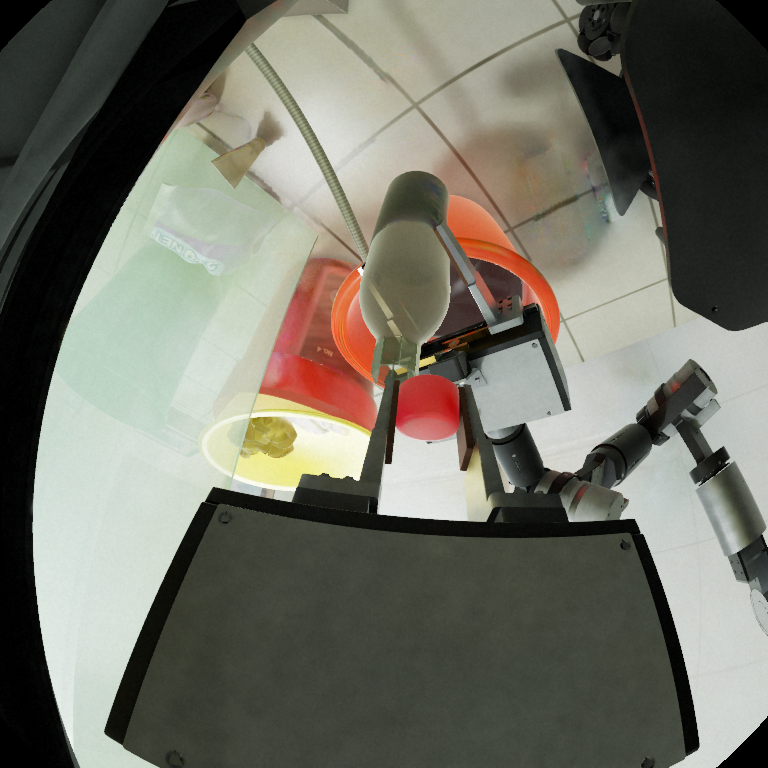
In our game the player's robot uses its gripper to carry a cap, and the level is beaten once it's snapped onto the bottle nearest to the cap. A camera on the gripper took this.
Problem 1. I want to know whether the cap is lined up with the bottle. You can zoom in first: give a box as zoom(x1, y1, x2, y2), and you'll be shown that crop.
zoom(350, 300, 530, 480)
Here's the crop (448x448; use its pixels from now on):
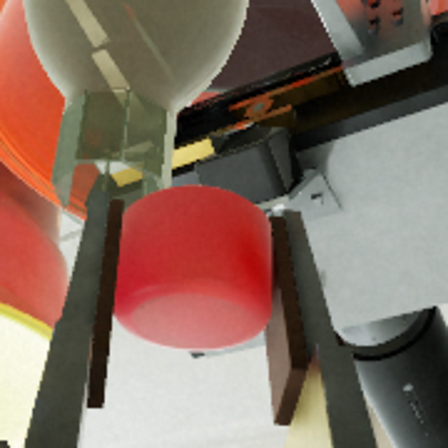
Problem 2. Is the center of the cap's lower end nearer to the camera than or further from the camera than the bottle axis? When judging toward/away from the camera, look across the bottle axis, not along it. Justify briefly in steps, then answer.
Leading end at (196, 223), bottle at (109, 193)
Gap along the axis ≈ 7.6 mm
Pushed straight on, it lands at (197, 194)
Its miss has a component of 7.0 px nearer to the camera
Scale that way ≈ 2.73 px/mm
Offset = 7.0 / 2.73 = 2.6 mm
Final answer: Nearer
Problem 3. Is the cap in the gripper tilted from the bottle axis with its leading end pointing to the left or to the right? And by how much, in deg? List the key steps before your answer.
Leading end at (196, 223)
20 mm back along its center line: (191, 309)
If it were straight, that would be at (191, 308)
The difference has a component of 0.2 px to the right
At about 5.1 px/mm, that's 0.2 / 5.1 = 0.0 mm
Its rear end leans asin(0.0 / 20) = 0° that way
Final answer: 0°
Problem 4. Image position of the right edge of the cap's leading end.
(268, 229)
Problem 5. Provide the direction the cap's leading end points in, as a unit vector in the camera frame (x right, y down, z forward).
[0.11, -0.83, 0.55]
